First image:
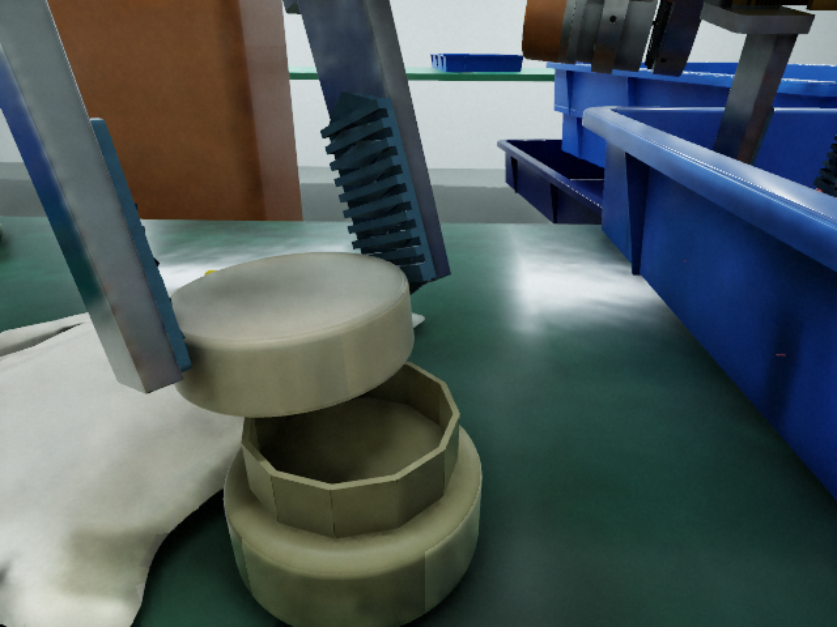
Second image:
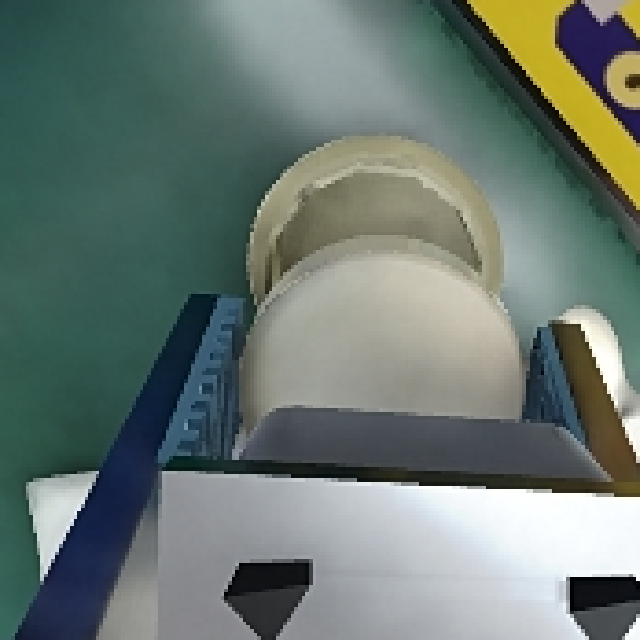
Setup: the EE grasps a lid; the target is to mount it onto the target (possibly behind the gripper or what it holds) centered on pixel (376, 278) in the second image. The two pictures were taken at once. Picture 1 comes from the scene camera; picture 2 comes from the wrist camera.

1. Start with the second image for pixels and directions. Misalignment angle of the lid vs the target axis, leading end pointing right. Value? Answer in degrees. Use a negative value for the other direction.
-0.9
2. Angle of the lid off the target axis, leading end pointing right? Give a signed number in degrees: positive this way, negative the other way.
-0.9
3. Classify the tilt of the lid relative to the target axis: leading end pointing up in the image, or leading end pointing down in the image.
up
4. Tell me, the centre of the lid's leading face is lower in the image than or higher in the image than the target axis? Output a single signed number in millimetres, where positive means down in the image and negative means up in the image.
+16.0
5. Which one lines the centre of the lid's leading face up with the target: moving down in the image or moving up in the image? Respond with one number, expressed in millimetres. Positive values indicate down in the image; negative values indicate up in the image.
-16.0
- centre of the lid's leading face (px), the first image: [298, 351]
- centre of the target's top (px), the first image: [351, 409]
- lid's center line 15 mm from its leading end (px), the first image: [287, 289]
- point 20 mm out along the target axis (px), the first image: [346, 327]
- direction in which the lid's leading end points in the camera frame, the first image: [0.06, 0.91, 0.41]
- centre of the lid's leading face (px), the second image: [382, 364]
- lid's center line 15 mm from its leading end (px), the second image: [383, 394]
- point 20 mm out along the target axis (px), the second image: [375, 295]
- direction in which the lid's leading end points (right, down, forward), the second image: [-0.07, -0.31, 0.95]
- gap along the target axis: 8.7 mm
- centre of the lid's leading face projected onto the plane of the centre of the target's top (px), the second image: [382, 353]
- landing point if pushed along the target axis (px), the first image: [301, 383]
